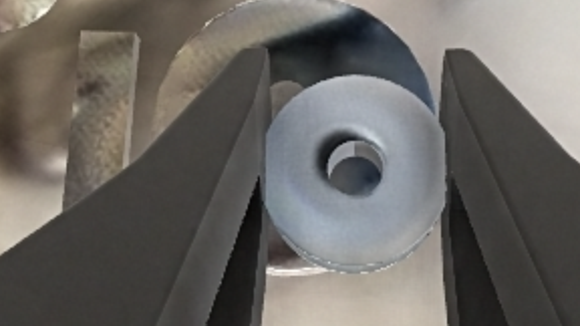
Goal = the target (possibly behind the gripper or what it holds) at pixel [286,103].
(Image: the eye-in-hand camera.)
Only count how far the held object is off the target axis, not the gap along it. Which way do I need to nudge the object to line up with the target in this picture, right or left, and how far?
Left, 8.5 mm
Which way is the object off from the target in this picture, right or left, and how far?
Right, 8.5 mm
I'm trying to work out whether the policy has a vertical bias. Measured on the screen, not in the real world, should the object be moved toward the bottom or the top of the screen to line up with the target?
Top
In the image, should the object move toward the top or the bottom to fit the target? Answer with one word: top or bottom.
top
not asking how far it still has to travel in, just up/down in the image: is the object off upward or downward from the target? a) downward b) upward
a
